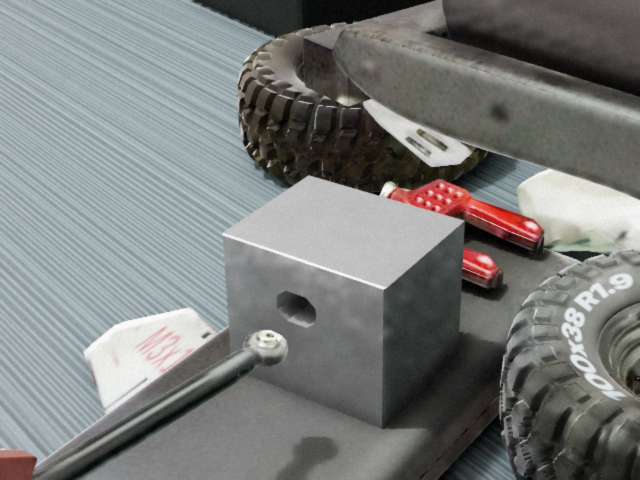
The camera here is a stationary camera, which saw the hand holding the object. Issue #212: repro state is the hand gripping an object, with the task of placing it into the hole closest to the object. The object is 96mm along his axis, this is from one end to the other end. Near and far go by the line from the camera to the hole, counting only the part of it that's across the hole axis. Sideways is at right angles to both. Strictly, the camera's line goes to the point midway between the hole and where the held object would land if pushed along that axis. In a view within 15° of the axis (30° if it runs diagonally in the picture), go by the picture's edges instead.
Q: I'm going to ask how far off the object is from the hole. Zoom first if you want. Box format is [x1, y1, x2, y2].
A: [150, 230, 400, 480]
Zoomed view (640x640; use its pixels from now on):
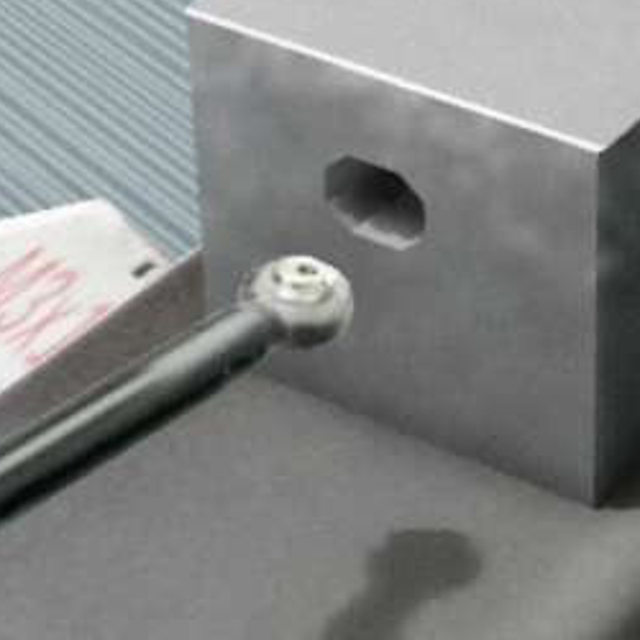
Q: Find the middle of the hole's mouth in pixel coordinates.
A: (374, 203)
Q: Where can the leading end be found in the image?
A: (328, 283)
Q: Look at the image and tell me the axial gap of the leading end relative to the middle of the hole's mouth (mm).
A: 16
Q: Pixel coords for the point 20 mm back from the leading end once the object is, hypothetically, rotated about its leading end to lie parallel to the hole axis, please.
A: (185, 399)
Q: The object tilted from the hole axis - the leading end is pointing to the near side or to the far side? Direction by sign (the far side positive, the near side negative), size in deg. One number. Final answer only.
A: 6
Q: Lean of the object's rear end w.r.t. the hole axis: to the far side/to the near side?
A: near side
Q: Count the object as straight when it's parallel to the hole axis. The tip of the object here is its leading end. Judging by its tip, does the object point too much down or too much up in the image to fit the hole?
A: down
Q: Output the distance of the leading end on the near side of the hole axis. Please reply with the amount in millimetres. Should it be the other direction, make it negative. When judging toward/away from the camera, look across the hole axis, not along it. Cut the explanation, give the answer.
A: 6
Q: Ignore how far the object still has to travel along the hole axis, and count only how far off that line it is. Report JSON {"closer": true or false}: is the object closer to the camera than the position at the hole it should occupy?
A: {"closer": true}
